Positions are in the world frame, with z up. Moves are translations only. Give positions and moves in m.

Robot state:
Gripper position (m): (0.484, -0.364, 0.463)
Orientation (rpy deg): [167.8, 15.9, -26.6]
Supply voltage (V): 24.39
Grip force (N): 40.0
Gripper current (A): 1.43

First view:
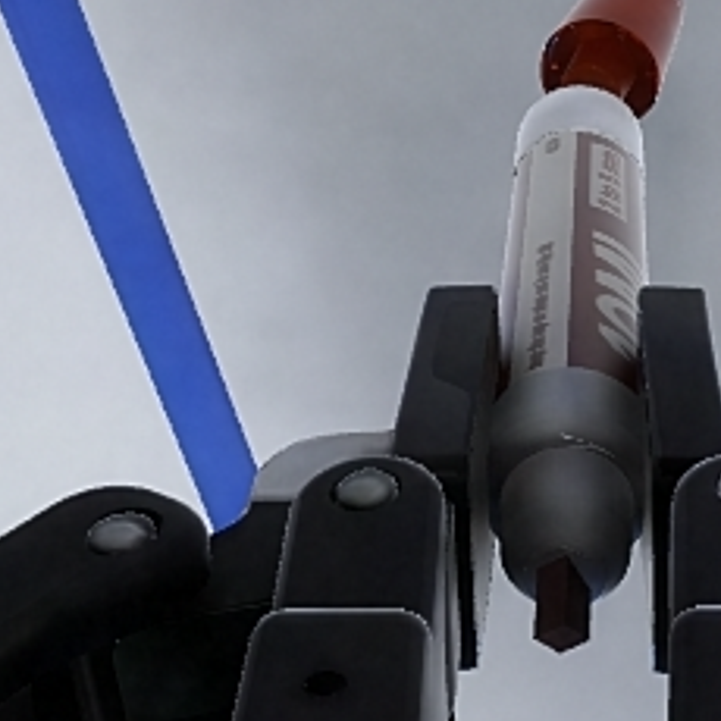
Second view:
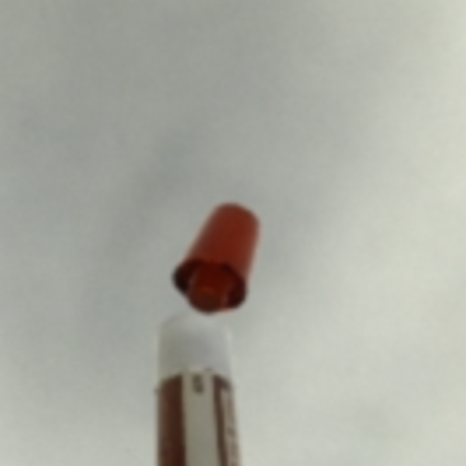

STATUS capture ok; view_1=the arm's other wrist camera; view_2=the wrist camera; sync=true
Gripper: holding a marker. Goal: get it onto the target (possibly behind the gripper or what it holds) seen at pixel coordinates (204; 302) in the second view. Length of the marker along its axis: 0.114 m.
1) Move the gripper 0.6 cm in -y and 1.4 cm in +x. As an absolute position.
(0.498, -0.370, 0.463)

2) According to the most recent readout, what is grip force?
40.0 N
